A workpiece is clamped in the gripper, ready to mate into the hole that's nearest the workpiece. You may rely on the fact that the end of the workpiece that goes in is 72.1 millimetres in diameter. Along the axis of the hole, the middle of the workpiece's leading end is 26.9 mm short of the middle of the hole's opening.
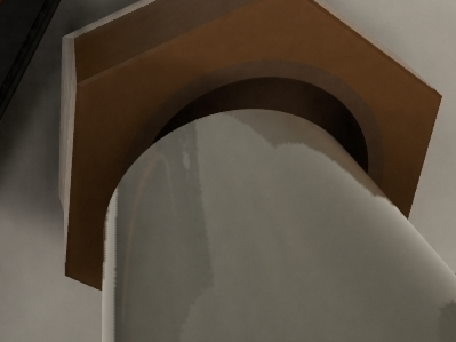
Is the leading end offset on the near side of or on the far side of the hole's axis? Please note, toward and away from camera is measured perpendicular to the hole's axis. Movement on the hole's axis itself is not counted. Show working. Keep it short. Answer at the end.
Leading end at (236, 225), hole at (256, 185)
Gap along the axis ≈ 26.9 mm
Pushed straight in, it lands at (216, 171)
Its miss has a component of 28.8 px to the near side
Scale that way ≈ 2.73 px/mm
Offset = 28.8 / 2.73 = 10.5 mm
So: near side
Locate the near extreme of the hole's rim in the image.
(216, 87)
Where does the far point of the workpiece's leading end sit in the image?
(275, 313)
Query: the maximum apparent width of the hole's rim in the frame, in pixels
239
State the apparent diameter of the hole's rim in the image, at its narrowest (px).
195
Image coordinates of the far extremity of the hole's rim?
(290, 269)
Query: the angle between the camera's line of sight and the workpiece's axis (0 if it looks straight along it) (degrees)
39
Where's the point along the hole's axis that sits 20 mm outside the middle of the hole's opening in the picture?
(274, 224)
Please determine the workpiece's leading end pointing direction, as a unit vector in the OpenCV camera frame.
[-0.23, -0.41, 0.88]
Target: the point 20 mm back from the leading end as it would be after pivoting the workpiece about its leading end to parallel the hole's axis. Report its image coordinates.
(255, 275)
